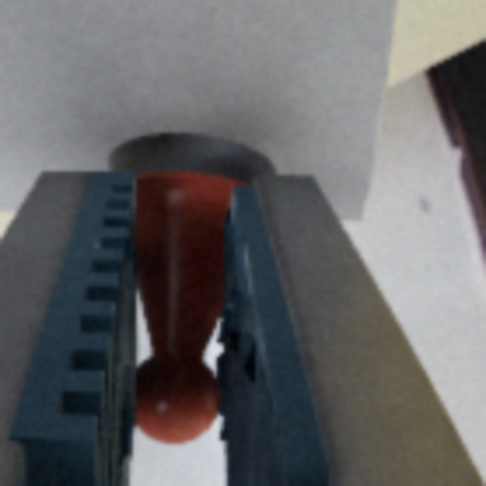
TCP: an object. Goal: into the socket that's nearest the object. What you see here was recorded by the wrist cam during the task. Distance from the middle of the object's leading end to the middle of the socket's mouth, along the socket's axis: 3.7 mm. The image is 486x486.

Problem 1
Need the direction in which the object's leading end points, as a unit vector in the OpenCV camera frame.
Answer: [0.10, -0.98, 0.15]

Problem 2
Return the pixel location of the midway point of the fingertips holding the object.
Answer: (176, 289)

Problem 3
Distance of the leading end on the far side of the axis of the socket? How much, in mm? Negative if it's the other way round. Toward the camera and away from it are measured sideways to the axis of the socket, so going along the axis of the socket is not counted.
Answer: -2

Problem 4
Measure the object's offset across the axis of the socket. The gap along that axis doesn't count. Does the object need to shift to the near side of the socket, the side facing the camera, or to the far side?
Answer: far

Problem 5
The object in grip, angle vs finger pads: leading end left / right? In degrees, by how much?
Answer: right, 4 degrees

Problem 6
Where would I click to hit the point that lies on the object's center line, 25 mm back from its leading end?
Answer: (170, 431)

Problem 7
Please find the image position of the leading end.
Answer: (192, 194)

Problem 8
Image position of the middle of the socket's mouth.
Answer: (192, 170)

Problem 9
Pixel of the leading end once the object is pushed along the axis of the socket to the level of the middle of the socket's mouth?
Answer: (194, 163)

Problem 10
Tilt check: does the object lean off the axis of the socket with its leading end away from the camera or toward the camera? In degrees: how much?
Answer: toward, 6 degrees

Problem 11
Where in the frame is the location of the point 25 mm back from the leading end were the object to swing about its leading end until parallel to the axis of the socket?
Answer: (170, 430)

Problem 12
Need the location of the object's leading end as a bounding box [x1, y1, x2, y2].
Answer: [113, 169, 271, 215]

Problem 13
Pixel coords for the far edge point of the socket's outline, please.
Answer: (189, 201)
